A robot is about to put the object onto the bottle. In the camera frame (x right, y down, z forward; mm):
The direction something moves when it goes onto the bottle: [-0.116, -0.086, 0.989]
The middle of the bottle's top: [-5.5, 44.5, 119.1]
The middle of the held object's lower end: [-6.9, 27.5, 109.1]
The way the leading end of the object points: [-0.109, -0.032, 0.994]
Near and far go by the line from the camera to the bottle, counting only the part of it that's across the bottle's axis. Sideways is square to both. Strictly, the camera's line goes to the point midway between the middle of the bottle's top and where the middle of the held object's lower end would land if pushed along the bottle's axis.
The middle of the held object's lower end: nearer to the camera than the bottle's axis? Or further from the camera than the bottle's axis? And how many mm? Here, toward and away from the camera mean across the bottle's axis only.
nearer, 18 mm
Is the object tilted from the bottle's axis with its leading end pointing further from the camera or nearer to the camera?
further
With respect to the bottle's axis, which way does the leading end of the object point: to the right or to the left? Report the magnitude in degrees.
0°
